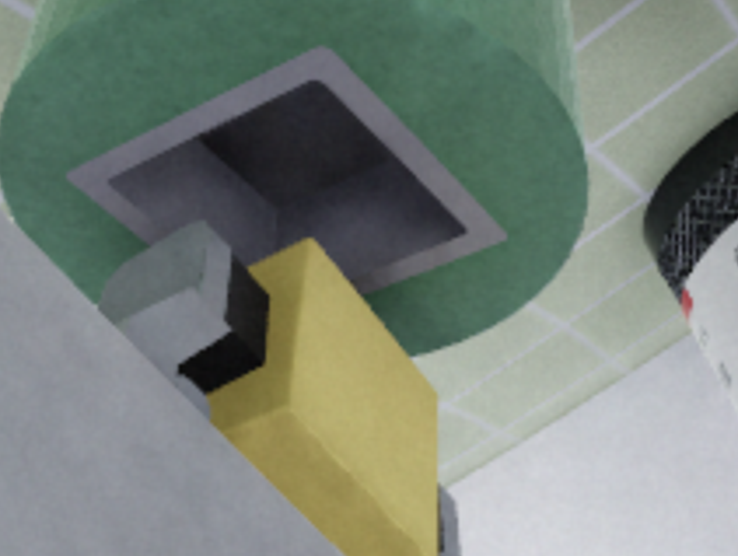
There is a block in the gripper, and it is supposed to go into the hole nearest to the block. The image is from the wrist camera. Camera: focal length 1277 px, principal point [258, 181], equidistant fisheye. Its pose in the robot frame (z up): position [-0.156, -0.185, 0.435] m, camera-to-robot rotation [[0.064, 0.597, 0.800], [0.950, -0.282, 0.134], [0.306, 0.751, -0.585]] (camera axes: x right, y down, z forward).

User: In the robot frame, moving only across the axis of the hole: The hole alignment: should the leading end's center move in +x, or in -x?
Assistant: -x
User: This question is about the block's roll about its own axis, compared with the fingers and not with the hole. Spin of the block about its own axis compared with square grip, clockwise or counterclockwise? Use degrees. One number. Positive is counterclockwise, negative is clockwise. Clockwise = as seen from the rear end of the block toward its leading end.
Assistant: -1
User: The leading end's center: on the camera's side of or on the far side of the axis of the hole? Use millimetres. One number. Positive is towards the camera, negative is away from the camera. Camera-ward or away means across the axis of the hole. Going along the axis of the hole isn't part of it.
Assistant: -24.7
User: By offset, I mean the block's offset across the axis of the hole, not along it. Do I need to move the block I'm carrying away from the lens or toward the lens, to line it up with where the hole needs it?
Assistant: I need to move it toward the lens.
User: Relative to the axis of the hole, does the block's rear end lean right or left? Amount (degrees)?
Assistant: Left, 3°
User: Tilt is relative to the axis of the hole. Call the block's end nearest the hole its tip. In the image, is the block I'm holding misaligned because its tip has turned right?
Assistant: Yes
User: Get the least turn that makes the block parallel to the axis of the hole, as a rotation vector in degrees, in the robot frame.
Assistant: [-1, 14, 6]
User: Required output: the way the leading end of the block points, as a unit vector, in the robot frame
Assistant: [0.33, 0.39, -0.86]
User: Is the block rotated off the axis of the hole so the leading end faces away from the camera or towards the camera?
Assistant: Away
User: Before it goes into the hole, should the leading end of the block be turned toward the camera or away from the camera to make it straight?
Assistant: toward
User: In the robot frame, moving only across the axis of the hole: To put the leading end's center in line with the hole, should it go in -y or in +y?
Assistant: +y
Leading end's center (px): [278, 361]
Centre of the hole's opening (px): [288, 207]
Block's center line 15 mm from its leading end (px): [265, 434]
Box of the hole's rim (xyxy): [103, 75, 471, 312]
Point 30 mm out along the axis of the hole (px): [267, 398]
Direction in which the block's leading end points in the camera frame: [0.13, -0.56, 0.82]
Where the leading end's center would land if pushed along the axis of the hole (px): [283, 313]
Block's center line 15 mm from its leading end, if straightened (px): [268, 451]
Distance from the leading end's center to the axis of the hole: 24.7 mm
